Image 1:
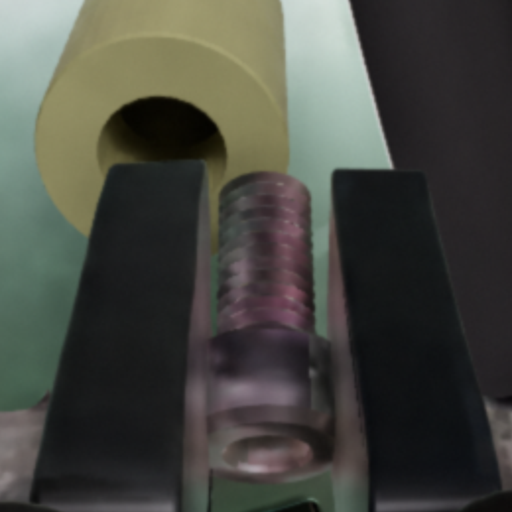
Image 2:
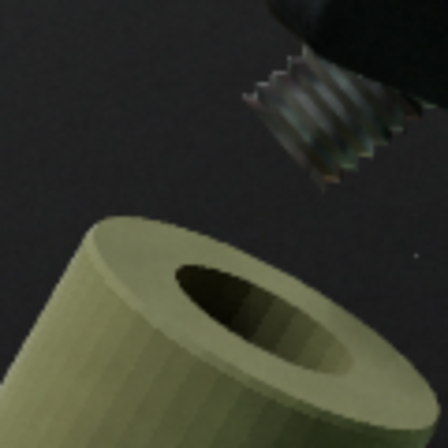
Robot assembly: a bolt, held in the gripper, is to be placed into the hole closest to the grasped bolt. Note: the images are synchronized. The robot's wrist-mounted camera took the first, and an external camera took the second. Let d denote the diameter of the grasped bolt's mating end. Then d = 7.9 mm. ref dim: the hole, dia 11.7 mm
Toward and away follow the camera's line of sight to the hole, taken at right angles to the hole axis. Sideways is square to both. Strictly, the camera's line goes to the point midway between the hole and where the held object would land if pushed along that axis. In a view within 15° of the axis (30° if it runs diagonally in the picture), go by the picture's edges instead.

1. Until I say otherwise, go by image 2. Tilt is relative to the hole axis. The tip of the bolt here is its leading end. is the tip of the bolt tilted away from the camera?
no
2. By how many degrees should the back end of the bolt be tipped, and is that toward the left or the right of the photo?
21.4°, toward the left.
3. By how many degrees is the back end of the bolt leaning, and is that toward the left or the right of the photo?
21.4°, toward the right.
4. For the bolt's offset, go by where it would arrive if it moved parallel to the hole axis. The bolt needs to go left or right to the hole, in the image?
Right
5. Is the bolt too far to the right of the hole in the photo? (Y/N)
N
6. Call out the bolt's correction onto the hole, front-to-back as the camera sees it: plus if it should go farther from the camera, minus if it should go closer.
-8.2 mm
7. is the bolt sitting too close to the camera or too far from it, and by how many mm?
too far from the camera, 8.2 mm
